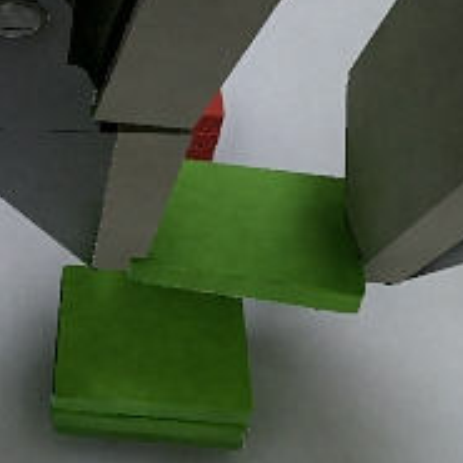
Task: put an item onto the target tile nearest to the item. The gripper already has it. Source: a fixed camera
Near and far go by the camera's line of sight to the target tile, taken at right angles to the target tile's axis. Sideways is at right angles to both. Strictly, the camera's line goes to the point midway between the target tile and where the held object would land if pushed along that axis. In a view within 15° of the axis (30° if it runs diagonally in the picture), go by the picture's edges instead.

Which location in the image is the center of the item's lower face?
[246, 238]
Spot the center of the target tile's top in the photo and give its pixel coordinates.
[151, 331]
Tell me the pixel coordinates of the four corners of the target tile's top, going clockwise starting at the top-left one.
[61, 262], [241, 273], [257, 412], [50, 395]
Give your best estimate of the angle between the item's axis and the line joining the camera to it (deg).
58 deg
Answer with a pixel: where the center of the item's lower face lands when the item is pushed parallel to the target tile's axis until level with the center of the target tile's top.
[222, 320]
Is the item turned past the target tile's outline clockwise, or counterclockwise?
clockwise
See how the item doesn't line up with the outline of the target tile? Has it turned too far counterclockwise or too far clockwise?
clockwise
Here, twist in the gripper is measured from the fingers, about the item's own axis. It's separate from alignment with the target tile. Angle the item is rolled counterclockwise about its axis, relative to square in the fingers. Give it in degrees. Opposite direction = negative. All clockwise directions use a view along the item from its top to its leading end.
-10
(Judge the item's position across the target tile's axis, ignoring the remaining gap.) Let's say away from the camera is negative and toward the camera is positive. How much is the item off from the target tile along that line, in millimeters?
-5.0 mm
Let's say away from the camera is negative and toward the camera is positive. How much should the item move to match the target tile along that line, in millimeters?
+5.0 mm
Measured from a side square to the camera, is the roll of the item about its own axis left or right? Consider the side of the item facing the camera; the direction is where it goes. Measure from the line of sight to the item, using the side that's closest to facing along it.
right
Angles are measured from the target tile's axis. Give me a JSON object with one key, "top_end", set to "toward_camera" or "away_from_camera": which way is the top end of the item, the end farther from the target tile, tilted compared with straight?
{"top_end": "away_from_camera"}
